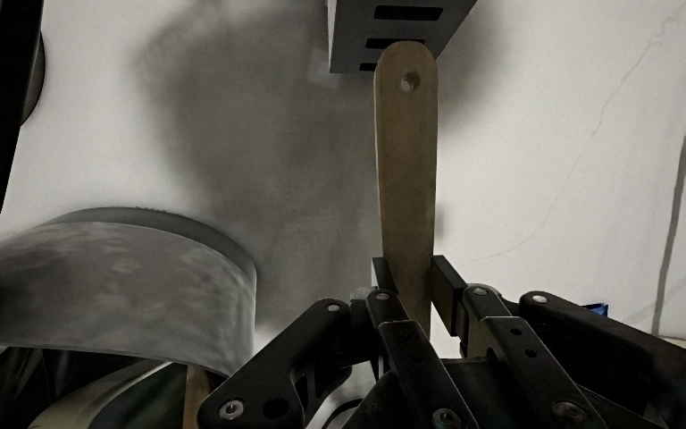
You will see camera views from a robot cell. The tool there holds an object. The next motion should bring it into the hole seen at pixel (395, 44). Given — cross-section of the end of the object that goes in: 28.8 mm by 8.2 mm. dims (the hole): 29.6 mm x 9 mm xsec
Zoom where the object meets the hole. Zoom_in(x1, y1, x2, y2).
zoom_in(310, 0, 610, 300)
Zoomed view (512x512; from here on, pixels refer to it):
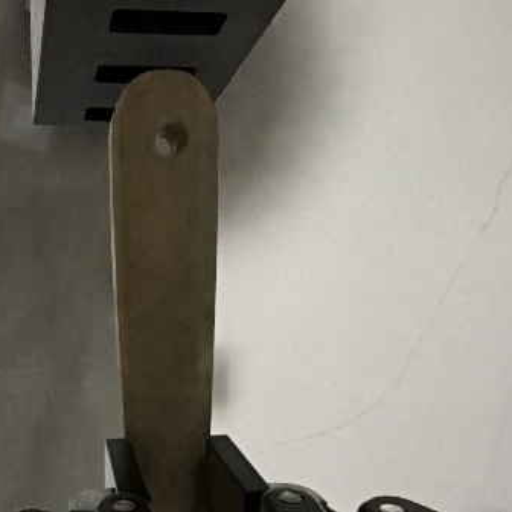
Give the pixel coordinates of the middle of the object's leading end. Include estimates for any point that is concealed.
(162, 73)
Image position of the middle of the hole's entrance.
(145, 75)
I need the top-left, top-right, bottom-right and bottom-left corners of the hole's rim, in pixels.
(98, 64), (198, 67), (189, 84), (93, 82)
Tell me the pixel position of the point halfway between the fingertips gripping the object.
(164, 467)
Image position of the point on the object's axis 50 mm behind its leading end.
(164, 263)
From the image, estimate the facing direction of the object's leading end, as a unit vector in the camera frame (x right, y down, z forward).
[-0.03, -0.99, -0.12]
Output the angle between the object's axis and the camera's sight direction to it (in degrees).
71°
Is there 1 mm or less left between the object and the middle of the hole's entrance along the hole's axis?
No
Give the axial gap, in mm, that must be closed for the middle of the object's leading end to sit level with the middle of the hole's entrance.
10 mm
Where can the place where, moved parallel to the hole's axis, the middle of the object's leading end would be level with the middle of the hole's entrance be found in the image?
(161, 39)
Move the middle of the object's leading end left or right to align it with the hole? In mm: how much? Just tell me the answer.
Left, 5 mm
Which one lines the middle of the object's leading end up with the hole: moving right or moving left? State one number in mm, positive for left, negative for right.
5
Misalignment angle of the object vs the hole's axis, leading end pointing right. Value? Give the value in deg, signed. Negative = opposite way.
2
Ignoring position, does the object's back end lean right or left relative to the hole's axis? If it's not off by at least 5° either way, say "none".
none
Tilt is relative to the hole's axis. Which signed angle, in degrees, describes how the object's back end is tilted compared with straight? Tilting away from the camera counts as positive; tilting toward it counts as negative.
+11°
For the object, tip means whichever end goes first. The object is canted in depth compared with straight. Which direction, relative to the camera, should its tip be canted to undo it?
Away from the camera
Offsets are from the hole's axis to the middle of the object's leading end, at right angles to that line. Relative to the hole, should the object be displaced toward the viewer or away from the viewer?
Away from the viewer
